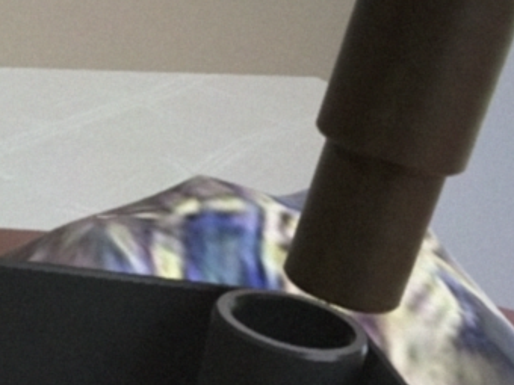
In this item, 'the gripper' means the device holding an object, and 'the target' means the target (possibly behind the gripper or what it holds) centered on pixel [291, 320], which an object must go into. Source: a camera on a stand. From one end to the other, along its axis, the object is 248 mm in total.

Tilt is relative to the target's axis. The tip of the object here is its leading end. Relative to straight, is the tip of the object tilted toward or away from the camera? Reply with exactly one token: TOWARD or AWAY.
TOWARD
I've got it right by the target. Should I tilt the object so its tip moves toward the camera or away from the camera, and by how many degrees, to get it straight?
Tip away from the camera, 2°
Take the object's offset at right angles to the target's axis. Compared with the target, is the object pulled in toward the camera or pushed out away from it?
Pushed out
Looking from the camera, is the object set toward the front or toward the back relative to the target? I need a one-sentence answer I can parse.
It is set toward the back.
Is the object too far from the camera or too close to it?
Too far from the camera, by 1.3 mm.
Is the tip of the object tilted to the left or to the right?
The tip is tilted to the left.
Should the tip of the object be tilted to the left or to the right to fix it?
The tip should be tilted to the right.
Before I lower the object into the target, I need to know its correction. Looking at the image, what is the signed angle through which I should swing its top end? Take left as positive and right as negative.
4°
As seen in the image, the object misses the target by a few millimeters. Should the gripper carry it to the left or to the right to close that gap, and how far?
To the left, 4.2 mm
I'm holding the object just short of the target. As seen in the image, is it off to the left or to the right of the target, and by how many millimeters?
To the right, 4.2 mm
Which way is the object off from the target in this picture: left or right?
right
